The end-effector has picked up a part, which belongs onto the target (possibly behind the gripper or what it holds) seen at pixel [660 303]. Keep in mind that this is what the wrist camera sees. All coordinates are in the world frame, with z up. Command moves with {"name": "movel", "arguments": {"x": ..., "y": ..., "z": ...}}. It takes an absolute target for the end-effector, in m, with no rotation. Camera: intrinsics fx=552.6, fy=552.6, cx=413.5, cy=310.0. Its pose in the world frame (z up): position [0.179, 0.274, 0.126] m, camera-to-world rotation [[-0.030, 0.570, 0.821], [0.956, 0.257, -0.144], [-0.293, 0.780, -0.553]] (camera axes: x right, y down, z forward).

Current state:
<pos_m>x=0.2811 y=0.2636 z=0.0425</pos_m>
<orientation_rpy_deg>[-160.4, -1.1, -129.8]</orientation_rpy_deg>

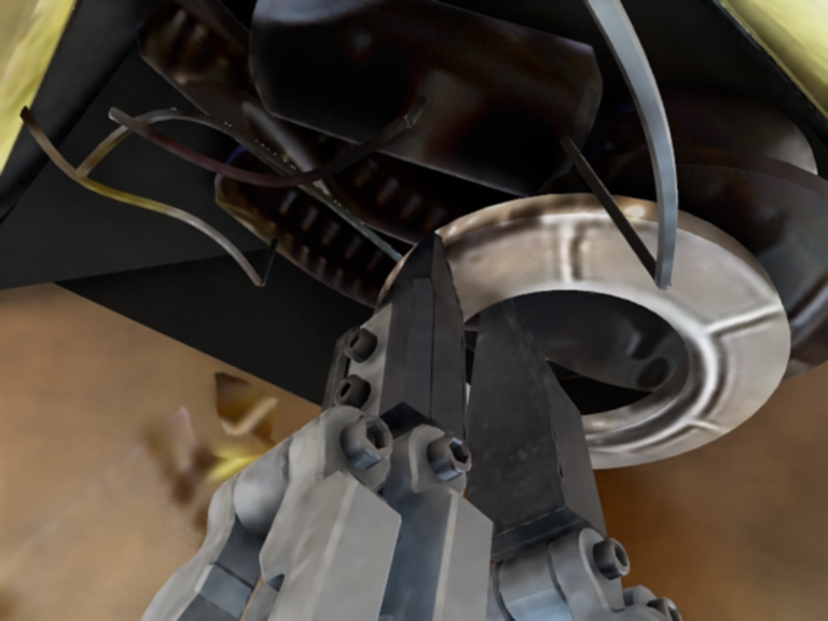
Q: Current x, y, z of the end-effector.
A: x=0.2811 y=0.2636 z=0.0425
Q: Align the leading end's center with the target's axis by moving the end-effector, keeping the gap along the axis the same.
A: {"name": "movel", "arguments": {"x": 0.2660, "y": 0.2839, "z": 0.0425}}
